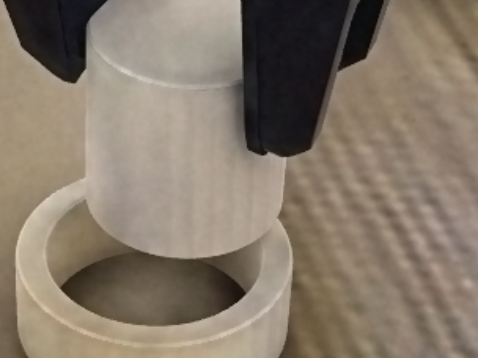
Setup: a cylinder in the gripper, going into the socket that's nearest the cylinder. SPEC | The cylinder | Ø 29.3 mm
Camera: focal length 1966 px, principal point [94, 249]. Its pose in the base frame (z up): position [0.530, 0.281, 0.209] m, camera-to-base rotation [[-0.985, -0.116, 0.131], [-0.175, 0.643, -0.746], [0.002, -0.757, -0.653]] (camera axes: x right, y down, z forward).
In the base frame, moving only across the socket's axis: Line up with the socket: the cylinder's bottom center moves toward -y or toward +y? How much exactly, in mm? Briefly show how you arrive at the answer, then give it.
Move to the right ≈ -4.1 mm, along [-0.99, -0.12, 0.00]
Move further from the camera ≈ -3.0 mm, along [0.12, -0.99, 0.00]
y: -4.1 × -0.12 + -3.0 × -0.99 = 3.5 mm
=> 3.5 mm +y
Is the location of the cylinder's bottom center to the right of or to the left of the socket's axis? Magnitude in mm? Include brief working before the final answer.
Bottom at [183, 194], socket at [154, 249]
Gap along the axis ≈ 8.5 mm
Pushed straight in, it lands at [182, 237]
Its miss has a component of 27.4 px to the right
Scale that way ≈ 6.62 px/mm
Offset = 27.4 / 6.62 = 4.1 mm
=> 4.1 mm right
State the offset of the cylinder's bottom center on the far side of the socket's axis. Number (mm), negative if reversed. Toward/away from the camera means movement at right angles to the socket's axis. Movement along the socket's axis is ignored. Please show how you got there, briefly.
Bottom at [183, 194], socket at [154, 249]
Gap along the axis ≈ 8.5 mm
Pushed straight in, it lands at [182, 237]
Its miss has a component of 12.9 px further from the camera
Scale that way ≈ 4.3 px/mm
Offset = 12.9 / 4.3 = 3.0 mm
=> 3.0
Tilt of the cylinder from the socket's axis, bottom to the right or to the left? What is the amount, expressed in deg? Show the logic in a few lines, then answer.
Bottom at [183, 194]
30 mm back along its center line: [191, 28]
If it were straight, that would be at [190, 27]
The difference has a component of 0.8 px to the right
At about 7.21 px/mm, that's 0.8 / 7.21 = 0.1 mm
Its top leans asin(0.1 / 30) = 0° that way
=> 0°
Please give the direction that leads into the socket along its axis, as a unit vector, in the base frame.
[0.00, 0.00, -1.00]
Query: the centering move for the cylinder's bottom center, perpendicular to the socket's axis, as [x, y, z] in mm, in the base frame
[3.7, 3.5, 0.0]
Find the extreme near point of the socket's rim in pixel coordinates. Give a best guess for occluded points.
[151, 324]
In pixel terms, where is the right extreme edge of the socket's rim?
[263, 253]
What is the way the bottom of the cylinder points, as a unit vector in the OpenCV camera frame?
[-0.01, 0.75, 0.66]
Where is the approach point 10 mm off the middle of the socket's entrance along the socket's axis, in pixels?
[155, 198]
